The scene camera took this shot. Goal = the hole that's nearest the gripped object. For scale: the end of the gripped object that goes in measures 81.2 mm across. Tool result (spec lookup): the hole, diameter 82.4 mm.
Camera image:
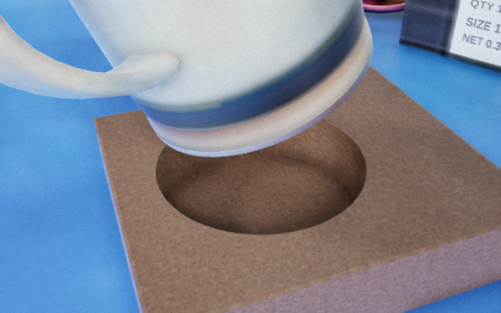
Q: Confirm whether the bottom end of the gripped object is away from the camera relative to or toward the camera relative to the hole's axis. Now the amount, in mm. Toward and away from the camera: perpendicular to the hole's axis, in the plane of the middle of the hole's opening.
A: Toward, 4 mm
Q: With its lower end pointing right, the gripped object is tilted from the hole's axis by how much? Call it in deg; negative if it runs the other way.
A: +20
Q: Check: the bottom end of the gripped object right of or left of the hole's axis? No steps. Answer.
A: Left
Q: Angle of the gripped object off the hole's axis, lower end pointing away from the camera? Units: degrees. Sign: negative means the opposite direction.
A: +7
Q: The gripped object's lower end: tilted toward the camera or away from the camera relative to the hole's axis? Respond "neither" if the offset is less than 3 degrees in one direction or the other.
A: Away
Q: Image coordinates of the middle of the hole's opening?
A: (260, 161)
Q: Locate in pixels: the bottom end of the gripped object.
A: (256, 72)
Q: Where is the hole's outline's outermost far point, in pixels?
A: (260, 108)
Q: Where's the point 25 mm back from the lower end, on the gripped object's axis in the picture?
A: (228, 10)
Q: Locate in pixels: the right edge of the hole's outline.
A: (366, 161)
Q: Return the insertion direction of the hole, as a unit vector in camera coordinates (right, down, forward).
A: [0.01, 0.82, 0.58]
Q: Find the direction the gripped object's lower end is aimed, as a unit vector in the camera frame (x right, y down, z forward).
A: [0.36, 0.69, 0.63]
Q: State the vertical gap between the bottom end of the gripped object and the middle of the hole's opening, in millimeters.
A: 41 mm
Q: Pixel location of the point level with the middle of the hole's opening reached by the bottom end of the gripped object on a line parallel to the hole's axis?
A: (257, 167)
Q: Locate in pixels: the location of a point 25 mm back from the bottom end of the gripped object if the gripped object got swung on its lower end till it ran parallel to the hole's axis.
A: (256, 1)
